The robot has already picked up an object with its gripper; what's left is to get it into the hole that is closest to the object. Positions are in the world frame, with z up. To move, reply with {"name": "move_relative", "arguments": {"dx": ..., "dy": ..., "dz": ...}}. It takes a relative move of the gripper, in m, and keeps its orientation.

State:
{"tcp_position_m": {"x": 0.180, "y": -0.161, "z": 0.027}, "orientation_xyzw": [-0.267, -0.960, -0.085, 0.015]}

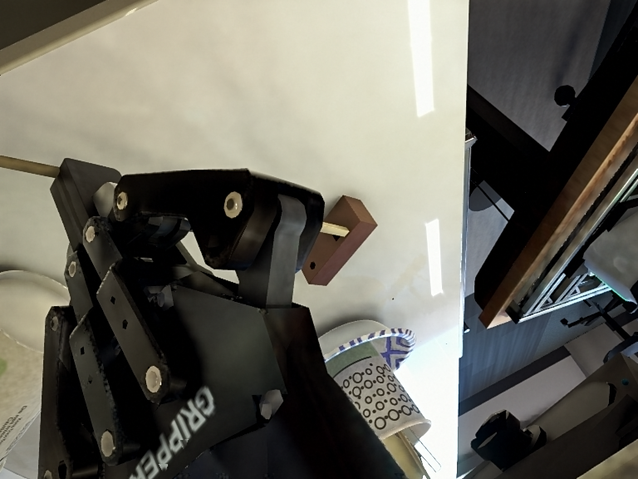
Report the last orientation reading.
[-0.267, -0.960, -0.085, 0.015]
